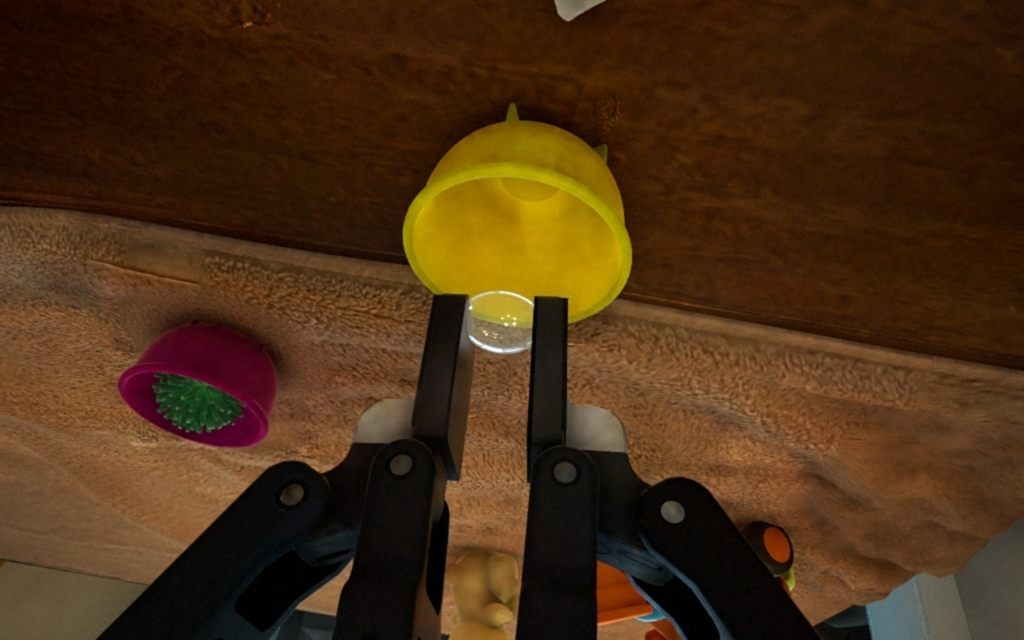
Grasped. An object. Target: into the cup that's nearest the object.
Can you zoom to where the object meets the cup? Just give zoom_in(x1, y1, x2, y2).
zoom_in(290, 50, 730, 490)
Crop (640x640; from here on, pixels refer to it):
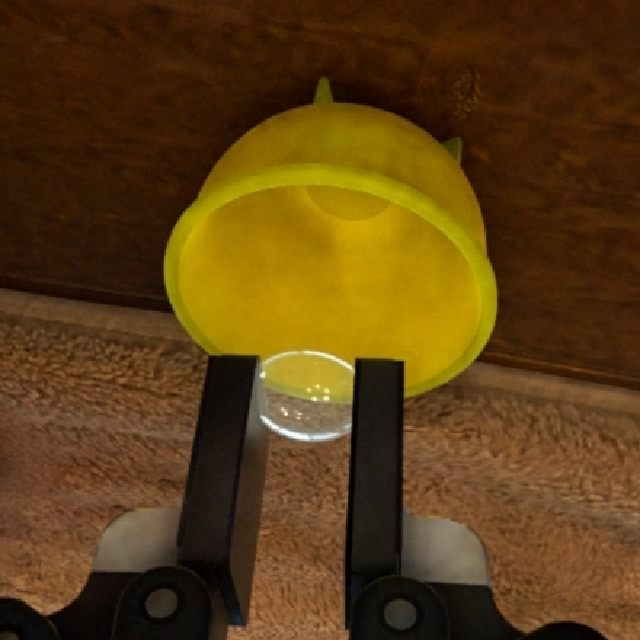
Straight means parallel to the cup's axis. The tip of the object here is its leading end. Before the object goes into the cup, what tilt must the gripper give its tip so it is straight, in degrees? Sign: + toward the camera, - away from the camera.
+3°
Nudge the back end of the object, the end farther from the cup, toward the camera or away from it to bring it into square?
Away from it
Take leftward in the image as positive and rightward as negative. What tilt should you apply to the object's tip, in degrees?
-4°
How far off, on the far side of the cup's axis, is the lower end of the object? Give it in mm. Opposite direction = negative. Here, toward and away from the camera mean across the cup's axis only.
-4.9
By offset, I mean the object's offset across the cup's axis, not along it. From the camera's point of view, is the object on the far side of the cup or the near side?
The near side
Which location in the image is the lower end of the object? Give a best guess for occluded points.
(309,382)
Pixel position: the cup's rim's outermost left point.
(176,276)
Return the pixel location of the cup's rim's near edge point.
(349,189)
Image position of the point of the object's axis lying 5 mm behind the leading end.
(307,406)
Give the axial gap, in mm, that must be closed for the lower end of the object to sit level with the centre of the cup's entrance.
21.5 mm
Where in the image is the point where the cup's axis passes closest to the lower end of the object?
(309,400)
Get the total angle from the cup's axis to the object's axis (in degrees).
5
